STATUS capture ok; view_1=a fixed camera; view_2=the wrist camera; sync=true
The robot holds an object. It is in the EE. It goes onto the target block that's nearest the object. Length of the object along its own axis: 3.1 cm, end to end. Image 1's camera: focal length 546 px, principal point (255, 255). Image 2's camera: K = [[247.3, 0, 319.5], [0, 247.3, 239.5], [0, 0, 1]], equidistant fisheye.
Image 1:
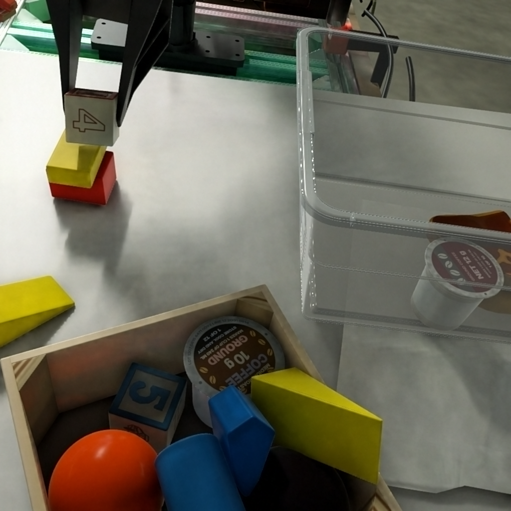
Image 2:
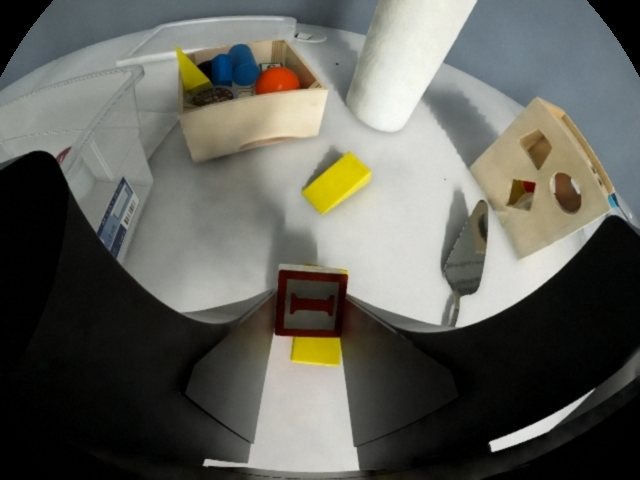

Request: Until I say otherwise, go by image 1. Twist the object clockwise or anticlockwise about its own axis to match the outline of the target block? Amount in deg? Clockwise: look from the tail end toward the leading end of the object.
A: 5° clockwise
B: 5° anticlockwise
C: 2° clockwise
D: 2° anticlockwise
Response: A
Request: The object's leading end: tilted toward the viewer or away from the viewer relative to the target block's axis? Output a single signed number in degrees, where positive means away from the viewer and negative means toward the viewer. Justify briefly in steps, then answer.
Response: If it were straight, the object would be seen about 54° from end-on
It's seen about 76° from end-on
Its tail end leans 76 - 54 = 22° away from the viewer, so its leading end points toward the viewer
So: -22
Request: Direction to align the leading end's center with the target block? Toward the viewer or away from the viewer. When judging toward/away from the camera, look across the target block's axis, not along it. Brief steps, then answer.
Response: Leading end at (93, 139), target block at (79, 141)
Gap along the axis ≈ 10.9 mm
Pushed straight on, it lands at (94, 152)
Its miss has a component of 11.5 px toward the viewer
Scale that way ≈ 0.89 px/mm
Offset = 11.5 / 0.89 = 12.9 mm
So: away
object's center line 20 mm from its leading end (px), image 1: (93, 109)
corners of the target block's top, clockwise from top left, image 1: (70, 114), (110, 120), (89, 171), (45, 165)
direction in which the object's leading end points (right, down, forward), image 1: [-0.12, 0.90, 0.41]
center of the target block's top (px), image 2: (321, 314)
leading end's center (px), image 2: (304, 292)
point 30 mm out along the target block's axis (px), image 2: (332, 308)
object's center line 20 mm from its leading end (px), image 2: (308, 301)
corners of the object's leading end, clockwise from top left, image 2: (278, 263), (333, 267), (328, 319), (275, 316)
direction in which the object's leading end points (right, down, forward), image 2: [-0.16, 0.00, 0.99]
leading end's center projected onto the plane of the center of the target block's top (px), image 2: (302, 295)
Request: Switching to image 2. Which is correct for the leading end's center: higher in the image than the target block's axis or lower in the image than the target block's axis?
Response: higher
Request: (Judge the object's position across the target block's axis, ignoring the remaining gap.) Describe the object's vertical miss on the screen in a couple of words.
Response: Too far up
